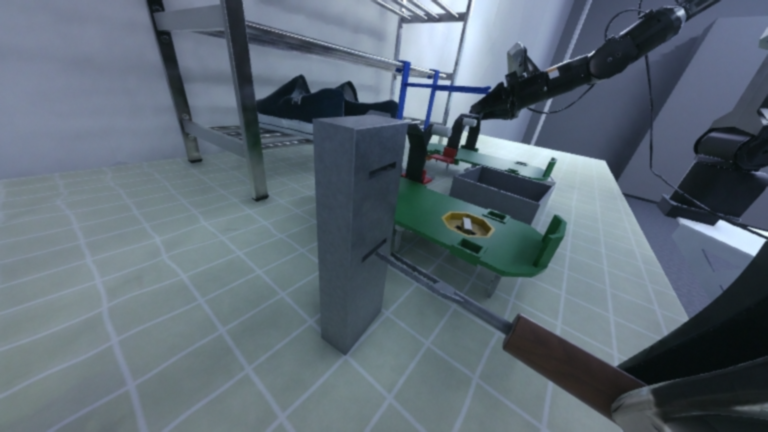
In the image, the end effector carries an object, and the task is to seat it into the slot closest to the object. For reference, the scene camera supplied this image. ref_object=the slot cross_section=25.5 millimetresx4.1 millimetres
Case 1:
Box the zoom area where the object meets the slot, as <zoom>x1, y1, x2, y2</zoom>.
<zoom>300, 140, 530, 370</zoom>
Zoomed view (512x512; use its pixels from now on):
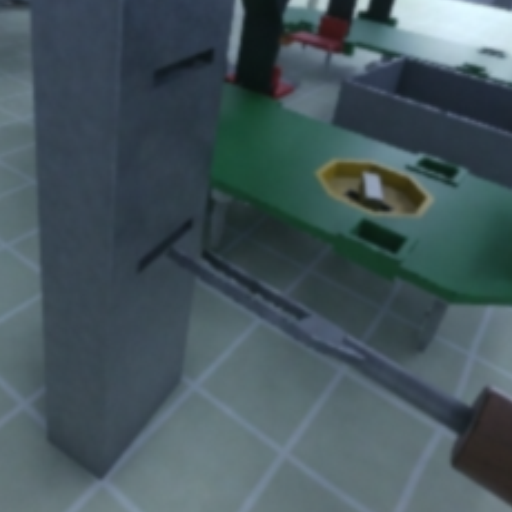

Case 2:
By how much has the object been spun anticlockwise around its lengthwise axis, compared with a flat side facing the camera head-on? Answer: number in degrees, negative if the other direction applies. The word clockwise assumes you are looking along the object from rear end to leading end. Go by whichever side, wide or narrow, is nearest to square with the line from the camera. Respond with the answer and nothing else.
12

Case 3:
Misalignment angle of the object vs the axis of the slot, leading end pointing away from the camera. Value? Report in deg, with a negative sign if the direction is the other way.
3

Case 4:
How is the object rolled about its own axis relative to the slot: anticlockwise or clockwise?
Clockwise

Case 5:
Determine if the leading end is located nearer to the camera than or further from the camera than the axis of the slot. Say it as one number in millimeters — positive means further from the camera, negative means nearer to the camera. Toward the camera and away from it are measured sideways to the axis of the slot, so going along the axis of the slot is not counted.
0.2

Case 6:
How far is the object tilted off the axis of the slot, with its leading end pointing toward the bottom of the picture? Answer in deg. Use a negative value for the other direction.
-5

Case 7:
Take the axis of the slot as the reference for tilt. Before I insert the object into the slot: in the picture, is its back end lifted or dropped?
Dropped

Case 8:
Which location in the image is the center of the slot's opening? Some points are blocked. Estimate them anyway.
[167, 243]

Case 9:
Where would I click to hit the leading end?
[186, 251]

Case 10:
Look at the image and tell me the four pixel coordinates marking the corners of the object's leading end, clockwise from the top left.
[168, 246], [206, 248], [202, 256], [164, 255]

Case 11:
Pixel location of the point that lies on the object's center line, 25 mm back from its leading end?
[266, 300]

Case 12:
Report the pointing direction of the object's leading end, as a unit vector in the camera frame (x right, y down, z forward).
[-0.78, -0.40, 0.48]

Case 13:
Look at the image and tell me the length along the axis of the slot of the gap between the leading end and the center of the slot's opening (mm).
6.1

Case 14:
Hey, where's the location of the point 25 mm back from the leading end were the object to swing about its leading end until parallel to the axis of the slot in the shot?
[271, 292]

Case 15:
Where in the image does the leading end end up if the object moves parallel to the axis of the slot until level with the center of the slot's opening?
[167, 242]
